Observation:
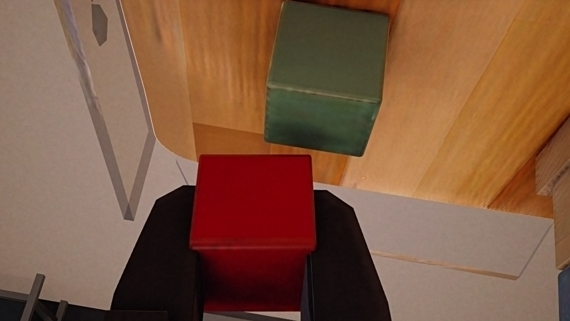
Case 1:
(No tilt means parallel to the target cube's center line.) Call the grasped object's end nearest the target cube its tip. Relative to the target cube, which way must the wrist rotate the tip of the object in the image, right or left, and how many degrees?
Right, 8 degrees
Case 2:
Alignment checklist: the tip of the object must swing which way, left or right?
right
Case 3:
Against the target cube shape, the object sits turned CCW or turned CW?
CCW
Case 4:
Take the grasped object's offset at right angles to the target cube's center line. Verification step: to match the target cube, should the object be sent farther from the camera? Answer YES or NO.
NO
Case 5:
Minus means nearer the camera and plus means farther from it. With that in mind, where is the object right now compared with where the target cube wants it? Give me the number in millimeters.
+9.5 mm
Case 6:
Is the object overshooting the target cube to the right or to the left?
left
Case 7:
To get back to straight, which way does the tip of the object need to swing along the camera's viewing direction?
Toward the camera
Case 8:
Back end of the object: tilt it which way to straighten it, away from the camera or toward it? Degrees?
Away from the camera, 16°
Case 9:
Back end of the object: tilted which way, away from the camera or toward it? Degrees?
Toward the camera, 16°
